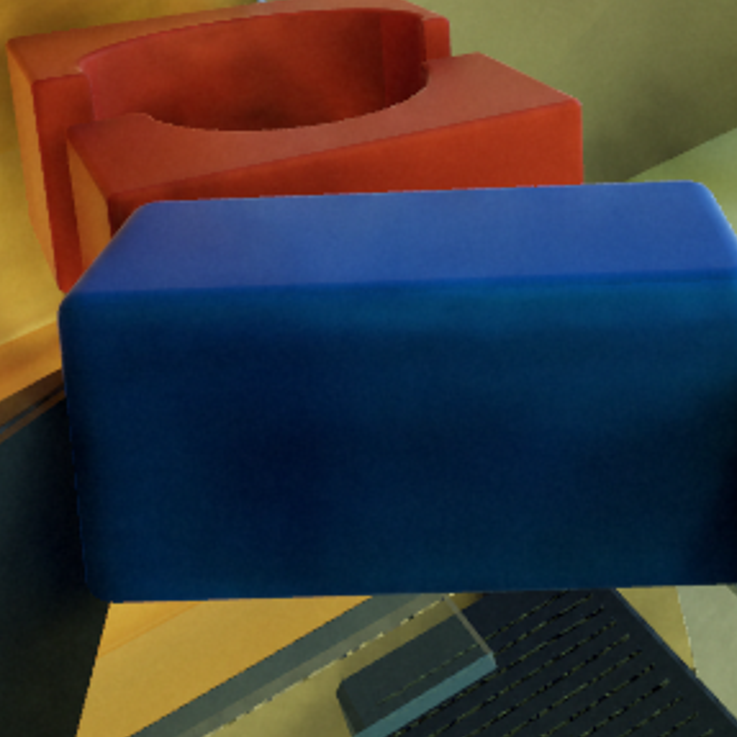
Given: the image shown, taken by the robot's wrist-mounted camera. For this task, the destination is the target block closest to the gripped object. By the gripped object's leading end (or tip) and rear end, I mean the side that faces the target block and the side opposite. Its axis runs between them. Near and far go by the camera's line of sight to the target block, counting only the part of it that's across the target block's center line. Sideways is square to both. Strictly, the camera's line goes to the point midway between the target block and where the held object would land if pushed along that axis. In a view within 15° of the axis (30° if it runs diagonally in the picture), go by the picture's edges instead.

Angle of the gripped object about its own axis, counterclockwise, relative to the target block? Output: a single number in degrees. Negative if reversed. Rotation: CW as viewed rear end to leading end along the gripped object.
-1
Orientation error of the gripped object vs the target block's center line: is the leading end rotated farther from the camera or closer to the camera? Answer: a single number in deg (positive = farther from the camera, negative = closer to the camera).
19
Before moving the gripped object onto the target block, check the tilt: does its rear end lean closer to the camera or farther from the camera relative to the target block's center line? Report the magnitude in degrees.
Closer, 19 deg
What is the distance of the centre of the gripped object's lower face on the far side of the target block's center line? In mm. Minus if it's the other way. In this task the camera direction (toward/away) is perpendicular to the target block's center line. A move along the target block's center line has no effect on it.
-0.6
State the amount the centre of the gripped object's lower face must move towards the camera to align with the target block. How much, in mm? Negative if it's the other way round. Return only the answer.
-0.6
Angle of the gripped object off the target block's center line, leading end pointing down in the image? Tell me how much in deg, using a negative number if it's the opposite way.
-18
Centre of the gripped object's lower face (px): [426, 314]
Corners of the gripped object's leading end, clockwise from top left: [138, 198], [704, 175], [706, 428], [162, 447]
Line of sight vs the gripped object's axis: 24 deg
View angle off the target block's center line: 31 deg
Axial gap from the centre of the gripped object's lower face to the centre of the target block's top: 16.5 mm
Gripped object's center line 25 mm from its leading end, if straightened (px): [541, 424]
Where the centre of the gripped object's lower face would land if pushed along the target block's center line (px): [369, 260]
